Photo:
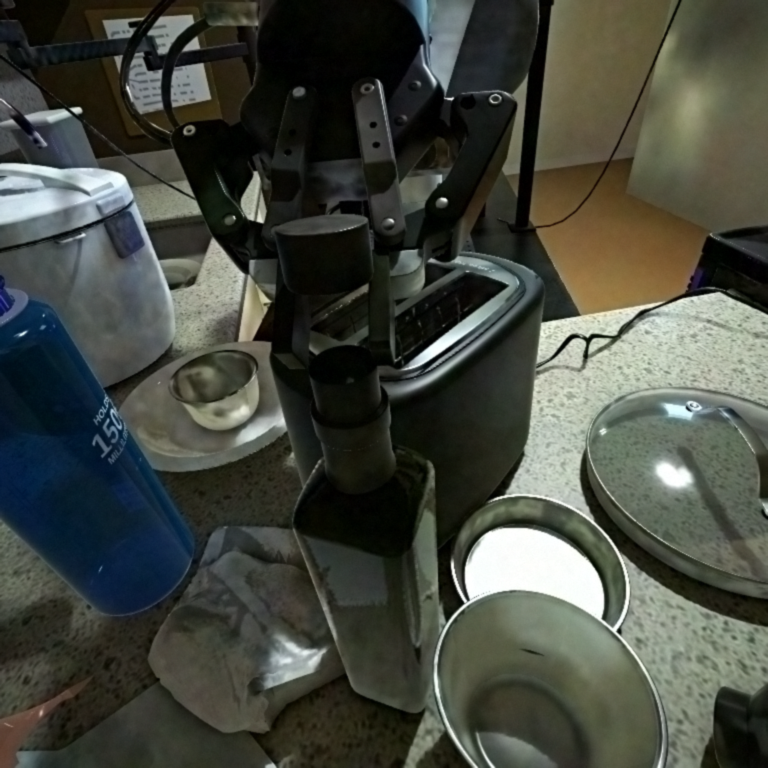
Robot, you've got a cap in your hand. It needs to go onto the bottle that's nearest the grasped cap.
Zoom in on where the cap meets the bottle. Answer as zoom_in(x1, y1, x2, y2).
zoom_in(210, 140, 500, 430)
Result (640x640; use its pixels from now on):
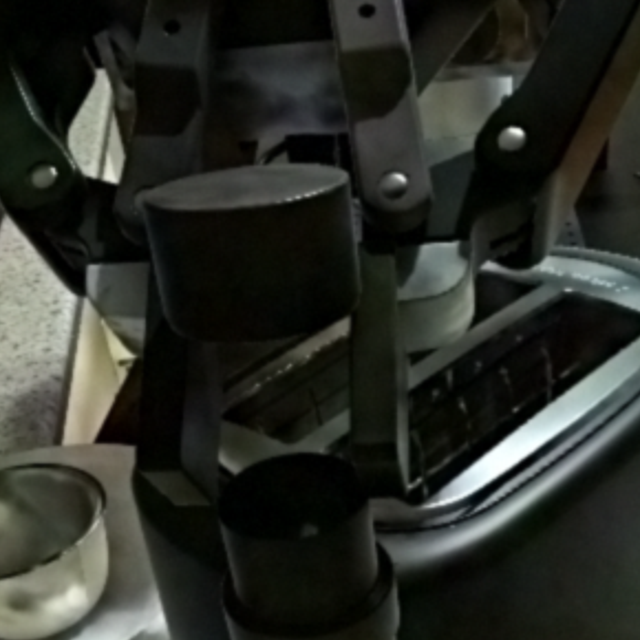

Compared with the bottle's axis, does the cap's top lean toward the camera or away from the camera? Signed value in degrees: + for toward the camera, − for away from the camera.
-7

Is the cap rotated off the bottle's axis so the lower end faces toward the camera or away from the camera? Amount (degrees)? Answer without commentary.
Toward, 7°

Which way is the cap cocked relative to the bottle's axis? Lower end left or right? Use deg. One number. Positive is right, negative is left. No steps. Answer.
-1

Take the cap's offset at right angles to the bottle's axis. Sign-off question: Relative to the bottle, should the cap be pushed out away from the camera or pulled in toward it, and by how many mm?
In toward the camera, 12 mm

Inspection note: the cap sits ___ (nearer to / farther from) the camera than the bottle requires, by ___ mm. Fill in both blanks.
Farther from, 12 mm

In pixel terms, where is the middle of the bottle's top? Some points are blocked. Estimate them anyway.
(291, 493)

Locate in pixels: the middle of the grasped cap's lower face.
(265, 311)

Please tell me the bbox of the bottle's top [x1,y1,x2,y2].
[215, 450, 368, 540]

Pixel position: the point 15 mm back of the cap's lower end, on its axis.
(249, 212)

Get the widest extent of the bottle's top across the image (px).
154 px

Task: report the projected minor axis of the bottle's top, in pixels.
88 px

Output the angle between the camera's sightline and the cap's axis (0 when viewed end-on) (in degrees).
73°

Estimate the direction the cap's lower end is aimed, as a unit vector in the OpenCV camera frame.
[0.09, 0.85, 0.51]

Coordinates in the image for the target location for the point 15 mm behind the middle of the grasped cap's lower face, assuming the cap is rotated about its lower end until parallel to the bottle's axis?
(248, 216)

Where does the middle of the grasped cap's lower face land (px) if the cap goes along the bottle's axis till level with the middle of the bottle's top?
(289, 452)

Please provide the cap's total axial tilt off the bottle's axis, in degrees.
7°
